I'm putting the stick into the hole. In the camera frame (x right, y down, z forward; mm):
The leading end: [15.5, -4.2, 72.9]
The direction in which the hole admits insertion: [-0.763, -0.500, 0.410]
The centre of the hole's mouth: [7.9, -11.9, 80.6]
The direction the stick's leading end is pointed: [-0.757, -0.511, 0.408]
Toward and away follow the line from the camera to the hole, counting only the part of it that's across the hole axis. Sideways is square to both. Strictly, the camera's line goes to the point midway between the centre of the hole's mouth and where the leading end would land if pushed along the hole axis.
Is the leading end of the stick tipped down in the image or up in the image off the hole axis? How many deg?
1° up
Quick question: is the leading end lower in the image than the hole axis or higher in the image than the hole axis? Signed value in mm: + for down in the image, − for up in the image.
1.7
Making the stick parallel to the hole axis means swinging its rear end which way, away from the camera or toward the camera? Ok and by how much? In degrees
0°
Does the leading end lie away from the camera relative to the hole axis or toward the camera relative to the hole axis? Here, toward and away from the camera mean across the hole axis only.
toward
